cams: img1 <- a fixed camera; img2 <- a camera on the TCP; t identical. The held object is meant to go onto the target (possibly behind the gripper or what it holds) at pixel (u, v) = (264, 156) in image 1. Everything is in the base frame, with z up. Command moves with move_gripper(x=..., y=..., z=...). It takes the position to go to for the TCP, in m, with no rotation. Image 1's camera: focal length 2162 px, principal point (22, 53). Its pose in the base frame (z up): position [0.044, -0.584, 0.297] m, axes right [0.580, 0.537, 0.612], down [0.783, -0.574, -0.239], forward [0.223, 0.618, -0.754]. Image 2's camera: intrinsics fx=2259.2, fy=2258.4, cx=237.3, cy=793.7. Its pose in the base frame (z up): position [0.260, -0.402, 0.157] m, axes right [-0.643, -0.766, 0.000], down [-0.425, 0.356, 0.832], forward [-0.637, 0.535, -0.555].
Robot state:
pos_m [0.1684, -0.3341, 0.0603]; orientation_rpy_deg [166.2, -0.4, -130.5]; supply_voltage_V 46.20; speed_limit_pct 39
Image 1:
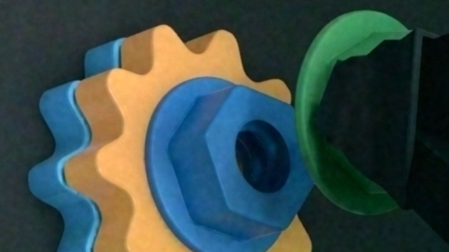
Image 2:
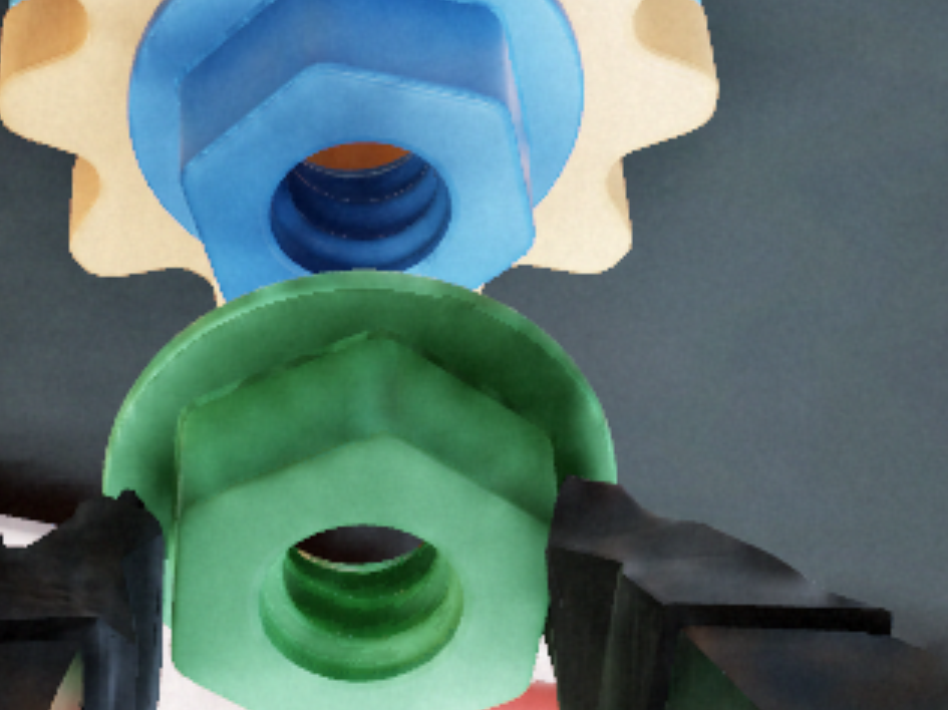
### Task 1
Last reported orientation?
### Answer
[166.2, -0.4, -130.5]

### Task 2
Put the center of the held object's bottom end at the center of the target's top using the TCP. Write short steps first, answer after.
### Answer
Now at [0.1684, -0.3341, 0.0603]
Move by [0.0016, -0.0023, -0.0236]
x: 0.1684 + 0.0016 = 0.1700
y: -0.3341 - 0.0023 = -0.3364
z: 0.0603 - 0.0236 = 0.0367
=> move_gripper(x=0.1700, y=-0.3364, z=0.0367)

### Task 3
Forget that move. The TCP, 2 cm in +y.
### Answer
move_gripper(x=0.1684, y=-0.3141, z=0.0603)
